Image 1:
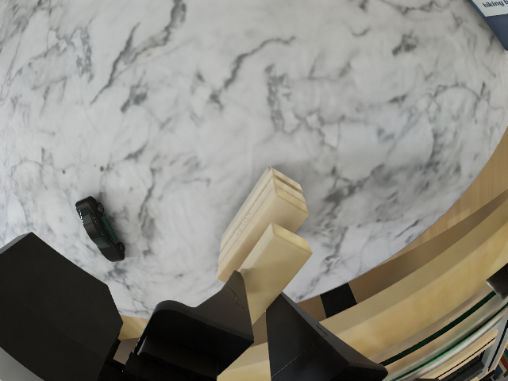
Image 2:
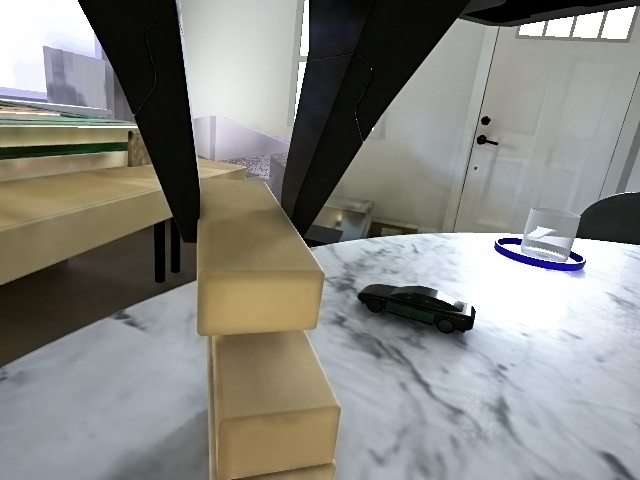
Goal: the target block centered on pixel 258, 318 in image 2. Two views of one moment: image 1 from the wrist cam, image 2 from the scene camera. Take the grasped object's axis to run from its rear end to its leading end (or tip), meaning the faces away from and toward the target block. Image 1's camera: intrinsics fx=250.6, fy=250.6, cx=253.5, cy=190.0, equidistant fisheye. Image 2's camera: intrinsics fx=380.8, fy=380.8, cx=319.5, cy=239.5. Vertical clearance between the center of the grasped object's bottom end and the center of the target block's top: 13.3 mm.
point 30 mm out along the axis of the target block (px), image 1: [260, 283]

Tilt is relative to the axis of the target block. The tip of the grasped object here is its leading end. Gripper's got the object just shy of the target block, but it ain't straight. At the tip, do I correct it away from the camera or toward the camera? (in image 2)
Toward

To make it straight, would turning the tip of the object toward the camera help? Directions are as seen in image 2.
Yes
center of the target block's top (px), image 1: [259, 250]
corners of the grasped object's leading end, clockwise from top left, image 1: [271, 221], [308, 240], [241, 322], [209, 309]
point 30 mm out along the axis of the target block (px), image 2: [264, 211]

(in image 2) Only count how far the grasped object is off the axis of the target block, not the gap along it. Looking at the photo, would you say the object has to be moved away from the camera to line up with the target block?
No

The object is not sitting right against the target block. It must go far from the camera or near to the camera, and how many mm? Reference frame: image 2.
Near to the camera, by 11.4 mm.
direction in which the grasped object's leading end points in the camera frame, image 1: [-0.03, -0.30, 0.95]
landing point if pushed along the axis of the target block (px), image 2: [239, 299]
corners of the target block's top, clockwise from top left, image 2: [210, 268], [277, 267], [345, 407], [217, 424]
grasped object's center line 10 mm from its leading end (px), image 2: [243, 224]
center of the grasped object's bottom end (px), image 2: [241, 257]
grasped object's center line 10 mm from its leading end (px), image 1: [255, 290]
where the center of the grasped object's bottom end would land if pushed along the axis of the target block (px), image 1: [254, 265]
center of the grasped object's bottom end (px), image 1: [254, 279]

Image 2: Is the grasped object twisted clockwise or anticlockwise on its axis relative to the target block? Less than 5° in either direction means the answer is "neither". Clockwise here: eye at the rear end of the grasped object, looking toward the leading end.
neither

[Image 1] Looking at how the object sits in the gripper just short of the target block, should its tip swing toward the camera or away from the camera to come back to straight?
Its tip should swing 4° toward the camera.

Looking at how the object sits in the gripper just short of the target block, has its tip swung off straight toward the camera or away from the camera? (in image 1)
Its tip has swung 4° away from the camera.
